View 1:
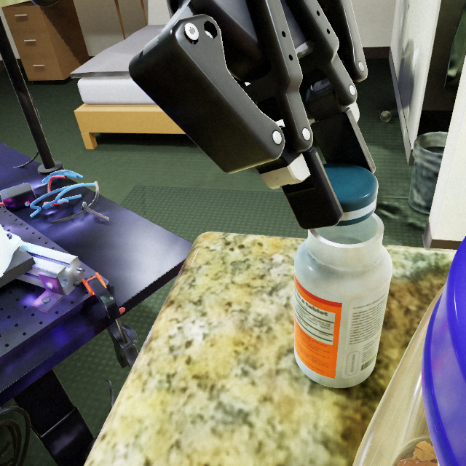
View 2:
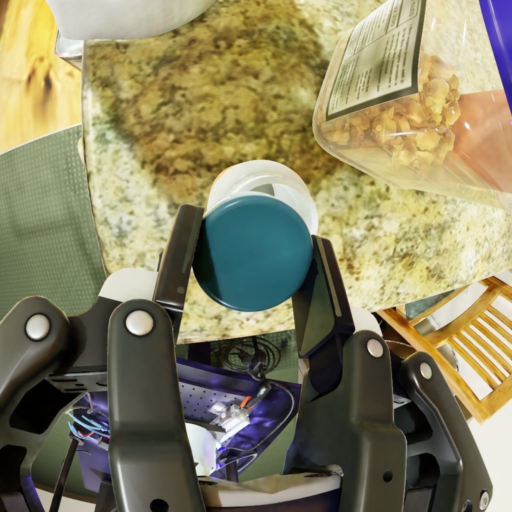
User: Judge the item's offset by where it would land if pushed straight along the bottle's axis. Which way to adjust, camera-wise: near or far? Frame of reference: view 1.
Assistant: Near.
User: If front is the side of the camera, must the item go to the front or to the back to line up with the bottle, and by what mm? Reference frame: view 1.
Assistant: To the front, 10.2 mm.
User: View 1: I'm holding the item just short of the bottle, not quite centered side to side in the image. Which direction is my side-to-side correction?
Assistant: Rightward.
